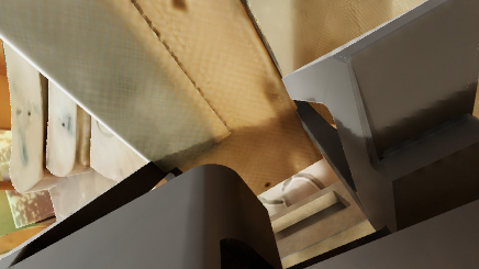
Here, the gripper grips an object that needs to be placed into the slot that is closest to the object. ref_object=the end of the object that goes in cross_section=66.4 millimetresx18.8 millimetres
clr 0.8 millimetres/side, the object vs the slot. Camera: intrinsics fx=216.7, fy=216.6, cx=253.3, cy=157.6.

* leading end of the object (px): (268, 178)
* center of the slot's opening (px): (296, 219)
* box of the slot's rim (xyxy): [253, 191, 350, 249]
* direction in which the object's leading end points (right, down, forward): [0.51, 0.65, 0.56]
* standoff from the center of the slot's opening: 36.3 mm
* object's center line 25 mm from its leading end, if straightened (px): (245, 145)
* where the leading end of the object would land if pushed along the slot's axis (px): (296, 219)
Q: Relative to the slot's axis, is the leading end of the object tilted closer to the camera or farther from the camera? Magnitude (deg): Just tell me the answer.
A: 15° farther
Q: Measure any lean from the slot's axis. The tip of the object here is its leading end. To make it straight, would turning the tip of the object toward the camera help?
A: Yes
